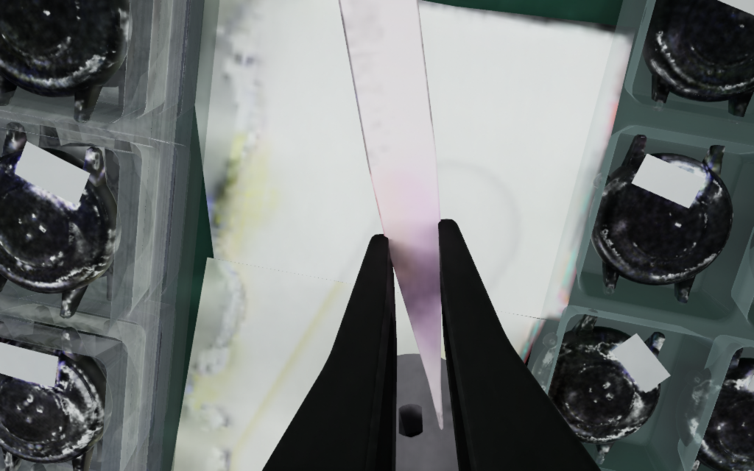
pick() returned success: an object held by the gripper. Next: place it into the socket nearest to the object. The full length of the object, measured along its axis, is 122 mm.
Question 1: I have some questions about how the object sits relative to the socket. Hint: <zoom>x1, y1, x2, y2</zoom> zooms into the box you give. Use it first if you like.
<zoom>370, 331, 510, 471</zoom>
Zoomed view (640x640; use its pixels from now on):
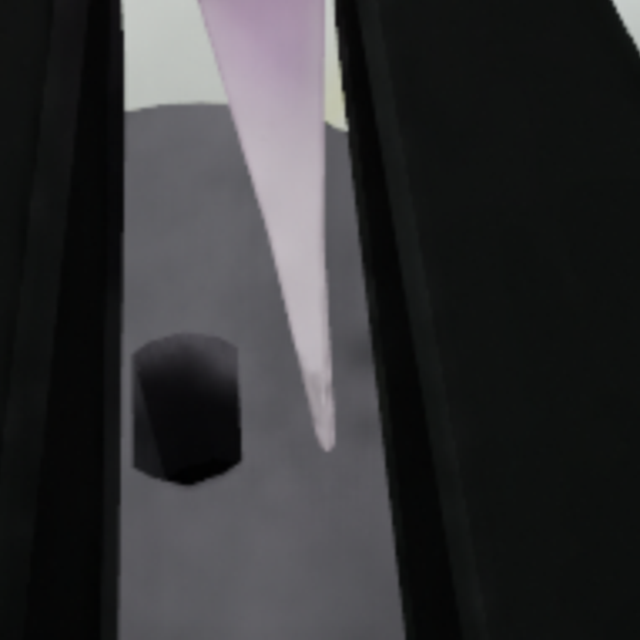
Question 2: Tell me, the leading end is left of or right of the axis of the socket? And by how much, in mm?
8.4 mm right
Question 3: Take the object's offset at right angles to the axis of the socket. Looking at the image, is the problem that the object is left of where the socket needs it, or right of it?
It's right of it.
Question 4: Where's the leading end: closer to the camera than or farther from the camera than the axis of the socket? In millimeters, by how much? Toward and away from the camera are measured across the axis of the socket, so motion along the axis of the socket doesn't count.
2.7 mm closer
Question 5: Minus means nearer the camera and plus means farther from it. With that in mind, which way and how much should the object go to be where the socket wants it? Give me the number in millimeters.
+2.7 mm
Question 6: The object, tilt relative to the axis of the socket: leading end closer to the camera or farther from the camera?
Closer
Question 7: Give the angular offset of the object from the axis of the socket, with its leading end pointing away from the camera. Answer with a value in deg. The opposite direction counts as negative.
-3.6
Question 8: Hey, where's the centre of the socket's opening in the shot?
(185, 407)
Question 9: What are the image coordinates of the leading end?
(324, 405)
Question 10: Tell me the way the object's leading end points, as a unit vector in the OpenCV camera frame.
[0.15, 0.73, 0.67]
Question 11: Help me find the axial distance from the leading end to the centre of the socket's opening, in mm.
2.0
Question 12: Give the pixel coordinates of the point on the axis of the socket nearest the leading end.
(182, 392)
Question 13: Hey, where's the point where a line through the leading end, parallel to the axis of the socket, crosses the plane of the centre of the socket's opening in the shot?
(327, 420)
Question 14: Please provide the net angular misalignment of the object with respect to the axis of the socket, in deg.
3.7
